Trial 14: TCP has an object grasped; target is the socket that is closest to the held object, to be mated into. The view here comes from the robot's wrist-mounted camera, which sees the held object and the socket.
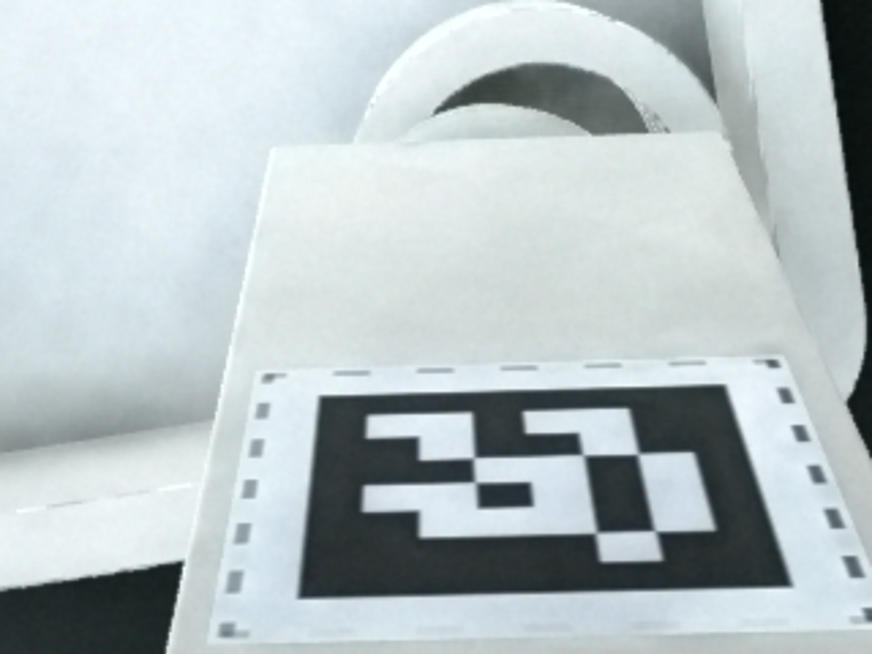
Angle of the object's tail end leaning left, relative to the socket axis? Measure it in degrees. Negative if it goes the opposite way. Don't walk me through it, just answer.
-1

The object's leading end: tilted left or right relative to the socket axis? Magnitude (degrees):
left, 1°

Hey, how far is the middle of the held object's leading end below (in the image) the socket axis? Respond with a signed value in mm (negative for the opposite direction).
0

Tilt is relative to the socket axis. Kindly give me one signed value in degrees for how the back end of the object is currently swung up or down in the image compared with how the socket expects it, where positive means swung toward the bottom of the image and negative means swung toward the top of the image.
+12°

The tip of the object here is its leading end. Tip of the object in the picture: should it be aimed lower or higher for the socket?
lower

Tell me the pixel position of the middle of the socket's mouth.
(540, 212)

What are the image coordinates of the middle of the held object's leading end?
(487, 220)

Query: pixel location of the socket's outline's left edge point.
(392, 211)

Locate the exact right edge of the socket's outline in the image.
(689, 212)

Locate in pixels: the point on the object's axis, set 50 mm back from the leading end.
(515, 508)

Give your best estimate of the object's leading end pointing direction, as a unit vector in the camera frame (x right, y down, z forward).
[0.03, -0.32, 0.95]

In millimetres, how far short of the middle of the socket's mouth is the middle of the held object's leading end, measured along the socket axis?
Unclear when looking along the axis: about 0 to 17 mm. A look from the side would settle it.

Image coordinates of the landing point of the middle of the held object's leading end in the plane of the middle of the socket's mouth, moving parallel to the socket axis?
(486, 213)

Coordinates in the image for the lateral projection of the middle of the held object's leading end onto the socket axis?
(543, 218)
